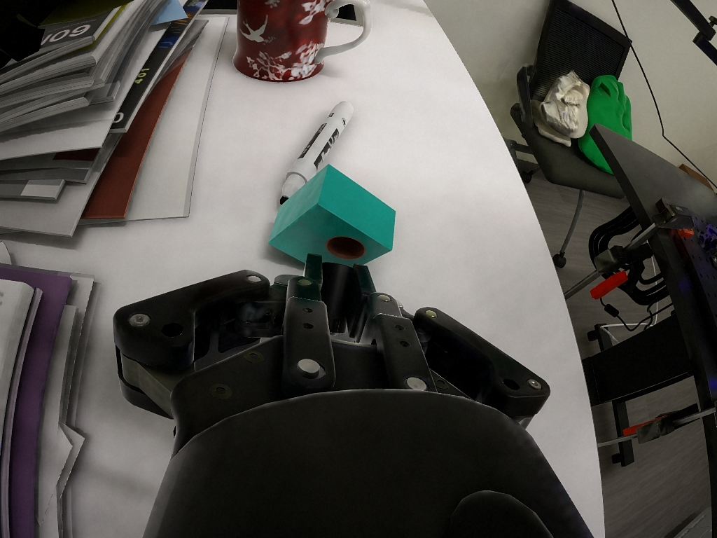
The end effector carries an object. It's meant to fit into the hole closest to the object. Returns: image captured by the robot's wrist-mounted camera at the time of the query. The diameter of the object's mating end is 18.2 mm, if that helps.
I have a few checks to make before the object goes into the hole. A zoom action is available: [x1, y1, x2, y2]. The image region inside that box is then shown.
[290, 210, 410, 330]
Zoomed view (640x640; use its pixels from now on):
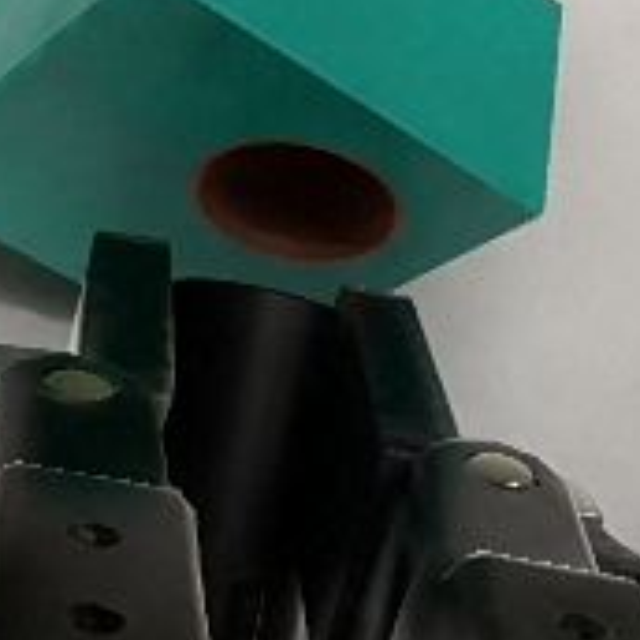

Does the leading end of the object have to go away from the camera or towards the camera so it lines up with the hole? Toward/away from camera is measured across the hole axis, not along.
Towards

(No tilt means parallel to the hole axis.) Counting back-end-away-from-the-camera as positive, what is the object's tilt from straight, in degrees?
23 degrees

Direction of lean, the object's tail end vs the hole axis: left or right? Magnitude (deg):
0°

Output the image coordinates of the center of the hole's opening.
(296, 204)

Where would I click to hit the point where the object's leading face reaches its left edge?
(169, 280)

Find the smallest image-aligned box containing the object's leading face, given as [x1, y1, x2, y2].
[169, 275, 346, 317]

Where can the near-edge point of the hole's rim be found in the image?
(307, 145)

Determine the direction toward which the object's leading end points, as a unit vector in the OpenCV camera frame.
[0.18, -0.97, 0.14]

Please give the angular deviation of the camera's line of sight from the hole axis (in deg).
56°

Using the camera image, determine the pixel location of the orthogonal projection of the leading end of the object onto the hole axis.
(283, 275)

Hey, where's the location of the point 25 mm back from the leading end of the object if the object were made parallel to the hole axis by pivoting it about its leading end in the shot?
(213, 544)

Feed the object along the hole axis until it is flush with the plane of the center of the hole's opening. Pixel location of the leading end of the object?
(271, 227)

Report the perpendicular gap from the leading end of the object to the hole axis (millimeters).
5 mm

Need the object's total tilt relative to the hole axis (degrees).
23°
